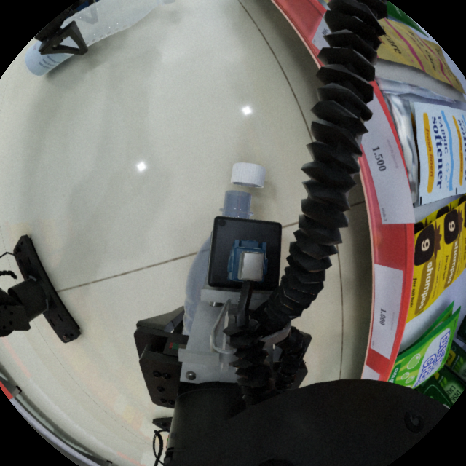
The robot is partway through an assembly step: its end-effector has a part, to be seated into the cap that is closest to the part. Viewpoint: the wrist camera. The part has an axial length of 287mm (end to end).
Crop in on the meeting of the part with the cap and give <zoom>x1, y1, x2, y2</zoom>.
<zoom>200, 140, 300, 240</zoom>
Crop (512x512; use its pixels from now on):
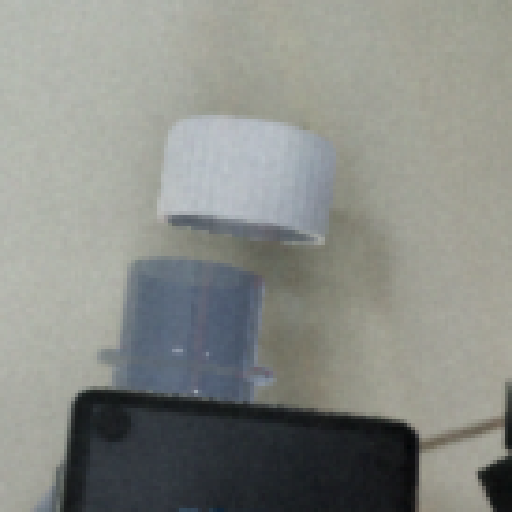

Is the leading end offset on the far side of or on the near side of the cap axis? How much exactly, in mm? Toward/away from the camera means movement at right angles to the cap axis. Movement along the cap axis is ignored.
Can't tell exactly from this view: probably between 12.0 mm to the near side and 13.0 mm to the far side. I'd look again from closer, or from another side.

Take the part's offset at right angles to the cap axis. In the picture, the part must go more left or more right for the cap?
More right

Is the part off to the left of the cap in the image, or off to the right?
It's off to the left.

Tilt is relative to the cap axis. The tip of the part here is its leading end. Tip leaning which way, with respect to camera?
Away from the camera.
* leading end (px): (196, 274)
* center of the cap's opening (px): (241, 229)
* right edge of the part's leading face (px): (264, 282)
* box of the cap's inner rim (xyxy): [163, 215, 318, 242]
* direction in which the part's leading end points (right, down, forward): [0.12, -0.99, 0.00]
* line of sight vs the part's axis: 78°
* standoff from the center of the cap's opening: 8.7 mm
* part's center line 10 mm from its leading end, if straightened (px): (188, 328)
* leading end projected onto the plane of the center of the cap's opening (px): (203, 227)
